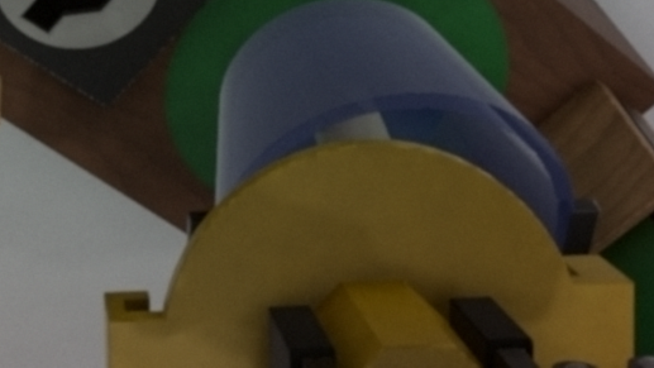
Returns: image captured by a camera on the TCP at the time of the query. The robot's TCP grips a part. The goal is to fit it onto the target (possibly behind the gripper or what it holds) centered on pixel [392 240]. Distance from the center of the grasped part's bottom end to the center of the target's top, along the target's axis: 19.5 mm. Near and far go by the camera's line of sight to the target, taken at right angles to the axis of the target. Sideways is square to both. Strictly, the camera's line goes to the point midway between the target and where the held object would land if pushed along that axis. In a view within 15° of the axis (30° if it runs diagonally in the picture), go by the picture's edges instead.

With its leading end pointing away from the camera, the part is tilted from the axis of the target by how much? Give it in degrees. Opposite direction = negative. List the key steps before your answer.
If it were straight, the part would be seen about 48° from end-on
It's seen about 27° from end-on
Its tail end leans 48 - 27 = 21° towards the camera, so its leading end points away from the camera
=> 21

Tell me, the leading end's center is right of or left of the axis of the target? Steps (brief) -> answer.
Leading end at [352, 320], target at [392, 240]
Gap along the axis ≈ 19.5 mm
Pushed straight on, it lands at [326, 241]
Its miss has a component of 62.5 px left
Scale that way ≈ 5.38 px/mm
Offset = 62.5 / 5.38 = 11.6 mm
=> left
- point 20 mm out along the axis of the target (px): [424, 321]
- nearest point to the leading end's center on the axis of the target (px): [423, 319]
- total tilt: 23°
